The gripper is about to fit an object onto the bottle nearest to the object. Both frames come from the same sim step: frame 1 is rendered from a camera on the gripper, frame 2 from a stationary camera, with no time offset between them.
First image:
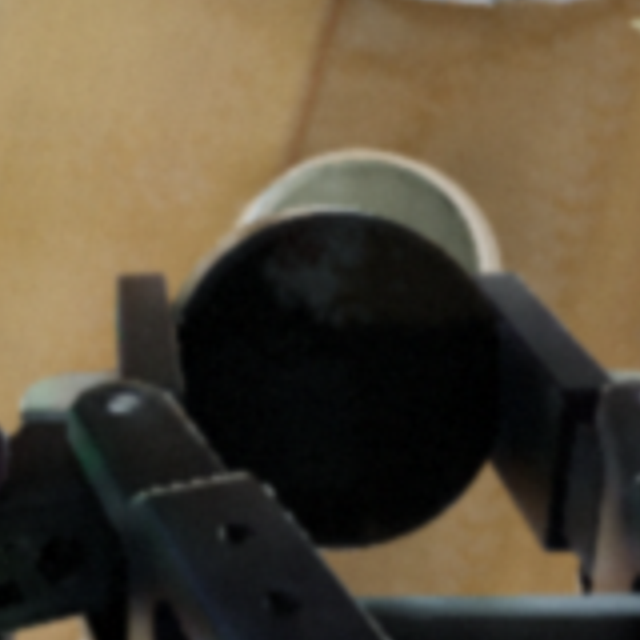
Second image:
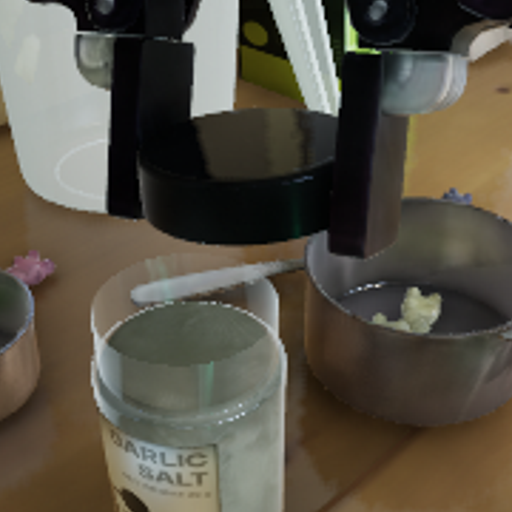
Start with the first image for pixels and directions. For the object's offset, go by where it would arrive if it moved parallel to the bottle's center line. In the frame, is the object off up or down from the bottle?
down
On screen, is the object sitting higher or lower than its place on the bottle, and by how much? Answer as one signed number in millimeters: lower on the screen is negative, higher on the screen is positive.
-11.4 mm
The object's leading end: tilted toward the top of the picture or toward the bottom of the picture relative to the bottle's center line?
Up
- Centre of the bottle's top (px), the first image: (362, 275)
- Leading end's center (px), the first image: (318, 365)
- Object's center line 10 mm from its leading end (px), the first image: (334, 378)
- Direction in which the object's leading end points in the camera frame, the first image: [0.00, -0.01, 1.00]
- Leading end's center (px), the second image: (253, 197)
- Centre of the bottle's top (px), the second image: (187, 351)
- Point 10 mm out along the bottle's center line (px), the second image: (185, 315)
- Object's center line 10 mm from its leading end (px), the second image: (249, 151)
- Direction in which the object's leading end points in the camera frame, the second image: [0.08, 0.92, 0.39]
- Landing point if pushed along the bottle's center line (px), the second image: (255, 336)
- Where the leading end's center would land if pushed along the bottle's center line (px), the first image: (298, 341)
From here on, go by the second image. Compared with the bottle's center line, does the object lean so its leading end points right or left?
Right
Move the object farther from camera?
No
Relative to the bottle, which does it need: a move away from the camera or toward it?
toward
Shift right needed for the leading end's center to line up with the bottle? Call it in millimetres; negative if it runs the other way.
-15.2
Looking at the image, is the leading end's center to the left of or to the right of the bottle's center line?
Right
